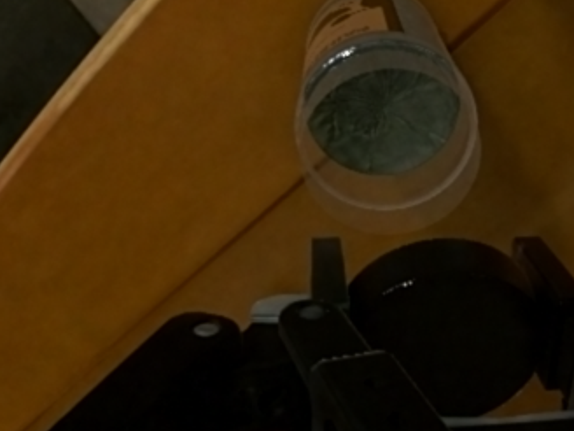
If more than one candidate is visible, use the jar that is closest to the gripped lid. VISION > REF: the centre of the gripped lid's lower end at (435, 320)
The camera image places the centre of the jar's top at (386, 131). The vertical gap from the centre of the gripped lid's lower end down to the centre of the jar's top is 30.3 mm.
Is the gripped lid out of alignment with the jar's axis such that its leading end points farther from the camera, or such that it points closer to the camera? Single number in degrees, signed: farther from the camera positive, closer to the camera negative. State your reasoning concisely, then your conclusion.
If it were straight, the gripped lid would be seen about 38° from end-on
It's seen about 42° from end-on
Its rear end leans 42 - 38 = 4° farther from the camera, so its leading end points closer to the camera
Answer: -4
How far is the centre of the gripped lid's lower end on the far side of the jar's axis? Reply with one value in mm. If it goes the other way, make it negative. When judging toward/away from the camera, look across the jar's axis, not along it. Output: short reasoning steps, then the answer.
Leading end at (435, 320), jar at (386, 131)
Gap along the axis ≈ 30.3 mm
Pushed straight on, it lands at (422, 248)
Its miss has a component of 121.9 px farther from the camera
Scale that way ≈ 3.6 px/mm
Offset = 121.9 / 3.6 = 33.9 mm
Answer: 33.9
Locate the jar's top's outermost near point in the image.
(369, 43)
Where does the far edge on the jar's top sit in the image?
(402, 210)
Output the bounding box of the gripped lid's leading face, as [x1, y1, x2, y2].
[335, 237, 533, 389]
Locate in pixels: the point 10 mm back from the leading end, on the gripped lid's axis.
(442, 350)
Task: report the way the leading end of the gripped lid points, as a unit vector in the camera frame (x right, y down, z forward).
[0.00, -0.46, 0.89]
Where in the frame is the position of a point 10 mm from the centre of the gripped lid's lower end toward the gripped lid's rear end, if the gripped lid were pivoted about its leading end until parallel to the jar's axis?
(441, 348)
